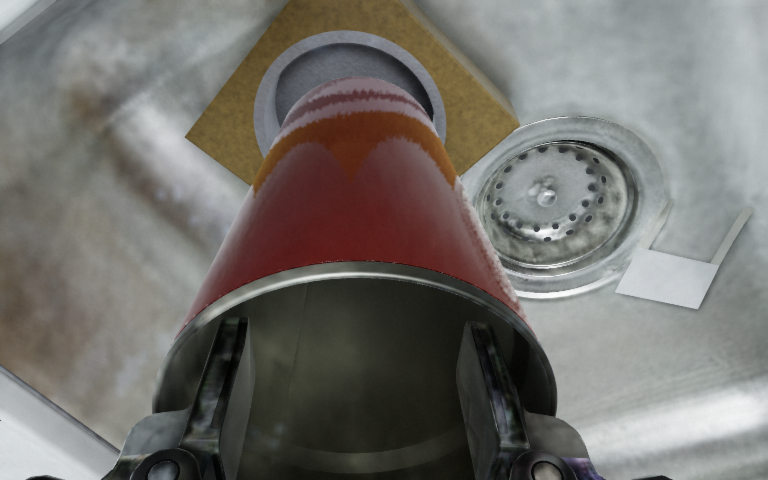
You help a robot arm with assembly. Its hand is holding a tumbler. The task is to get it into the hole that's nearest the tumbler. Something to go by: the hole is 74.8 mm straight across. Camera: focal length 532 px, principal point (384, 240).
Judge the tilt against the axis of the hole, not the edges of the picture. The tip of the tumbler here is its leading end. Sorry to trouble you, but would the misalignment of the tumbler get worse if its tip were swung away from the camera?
Yes
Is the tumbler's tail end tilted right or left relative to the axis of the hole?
Right
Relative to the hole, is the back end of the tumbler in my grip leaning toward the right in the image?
Yes
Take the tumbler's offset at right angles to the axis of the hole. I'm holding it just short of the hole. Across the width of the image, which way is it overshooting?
To the right.
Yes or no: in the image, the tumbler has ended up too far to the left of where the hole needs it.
No
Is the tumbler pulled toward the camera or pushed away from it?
pushed
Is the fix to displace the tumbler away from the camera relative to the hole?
No
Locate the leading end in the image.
(358, 154)
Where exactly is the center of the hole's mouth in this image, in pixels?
(349, 130)
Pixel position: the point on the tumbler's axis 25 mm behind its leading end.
(358, 180)
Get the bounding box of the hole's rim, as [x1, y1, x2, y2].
[264, 42, 435, 204]
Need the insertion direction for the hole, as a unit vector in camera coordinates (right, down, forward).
[0.04, -0.58, 0.82]
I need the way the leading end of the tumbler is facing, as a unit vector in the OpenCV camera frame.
[-0.04, -0.56, 0.83]
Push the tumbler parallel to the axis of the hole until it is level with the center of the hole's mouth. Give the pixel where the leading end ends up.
(359, 149)
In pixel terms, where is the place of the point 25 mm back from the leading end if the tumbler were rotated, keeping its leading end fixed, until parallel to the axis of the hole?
(353, 181)
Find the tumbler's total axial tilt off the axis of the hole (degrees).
5
